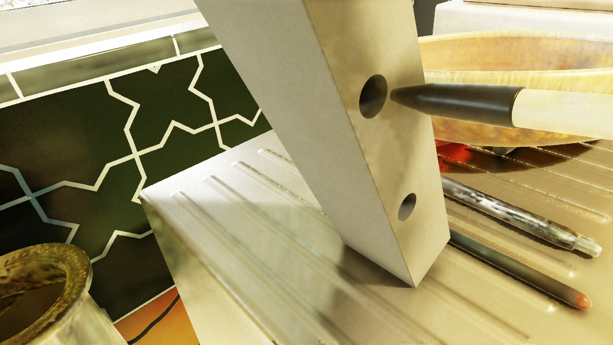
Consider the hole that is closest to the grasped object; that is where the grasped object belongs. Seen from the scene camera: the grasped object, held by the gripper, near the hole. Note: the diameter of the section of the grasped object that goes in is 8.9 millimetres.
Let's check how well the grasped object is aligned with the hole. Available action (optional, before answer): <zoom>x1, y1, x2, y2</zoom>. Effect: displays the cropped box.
<zoom>330, 20, 510, 200</zoom>
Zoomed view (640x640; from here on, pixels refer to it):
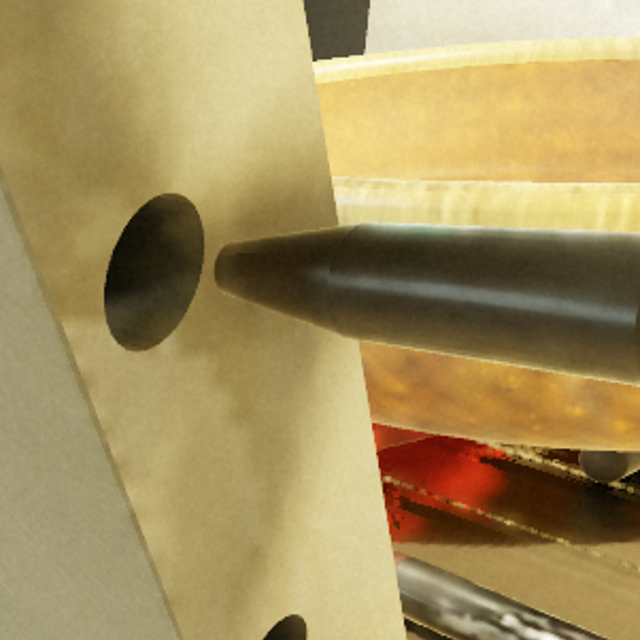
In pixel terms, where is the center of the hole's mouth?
[155, 273]
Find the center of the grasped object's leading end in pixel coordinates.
[227, 267]
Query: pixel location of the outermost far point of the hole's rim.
[198, 284]
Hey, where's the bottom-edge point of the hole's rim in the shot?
[132, 351]
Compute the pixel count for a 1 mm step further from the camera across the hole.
7.0
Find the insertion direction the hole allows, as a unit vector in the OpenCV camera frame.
[-0.68, -0.35, 0.64]
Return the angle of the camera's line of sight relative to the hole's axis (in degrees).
55
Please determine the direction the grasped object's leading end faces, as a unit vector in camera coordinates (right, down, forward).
[-0.62, -0.24, 0.75]
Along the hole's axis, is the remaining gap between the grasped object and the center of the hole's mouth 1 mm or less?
no
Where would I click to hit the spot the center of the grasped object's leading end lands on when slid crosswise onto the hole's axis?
[207, 288]
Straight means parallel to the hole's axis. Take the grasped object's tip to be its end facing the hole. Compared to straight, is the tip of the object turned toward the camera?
No
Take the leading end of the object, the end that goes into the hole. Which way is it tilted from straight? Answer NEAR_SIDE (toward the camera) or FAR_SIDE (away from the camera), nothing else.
FAR_SIDE
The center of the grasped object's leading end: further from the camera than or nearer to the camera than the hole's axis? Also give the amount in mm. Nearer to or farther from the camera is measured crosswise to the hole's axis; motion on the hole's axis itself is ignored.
2 mm further
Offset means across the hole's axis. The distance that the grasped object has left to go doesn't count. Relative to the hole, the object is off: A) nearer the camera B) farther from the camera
B
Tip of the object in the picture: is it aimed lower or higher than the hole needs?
lower
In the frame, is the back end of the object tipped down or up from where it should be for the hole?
up
